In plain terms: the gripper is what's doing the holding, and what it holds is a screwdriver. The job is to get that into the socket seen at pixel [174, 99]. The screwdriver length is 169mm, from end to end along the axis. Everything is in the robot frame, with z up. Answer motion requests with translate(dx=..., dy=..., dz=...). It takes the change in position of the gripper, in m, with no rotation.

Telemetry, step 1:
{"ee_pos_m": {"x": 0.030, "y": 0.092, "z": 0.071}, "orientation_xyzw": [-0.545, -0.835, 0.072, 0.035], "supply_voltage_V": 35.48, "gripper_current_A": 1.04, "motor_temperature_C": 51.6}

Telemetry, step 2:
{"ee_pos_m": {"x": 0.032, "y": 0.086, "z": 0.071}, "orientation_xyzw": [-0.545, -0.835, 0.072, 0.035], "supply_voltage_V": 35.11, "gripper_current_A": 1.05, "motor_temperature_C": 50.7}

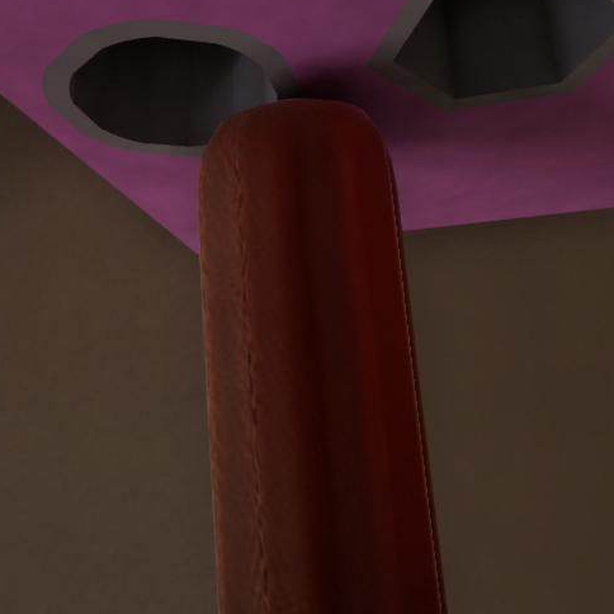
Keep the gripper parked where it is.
translate(dx=0.000, dy=0.000, dz=0.000)

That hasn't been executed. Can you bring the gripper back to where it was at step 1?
translate(dx=-0.002, dy=0.006, dz=0.000)

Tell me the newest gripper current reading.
1.05 A
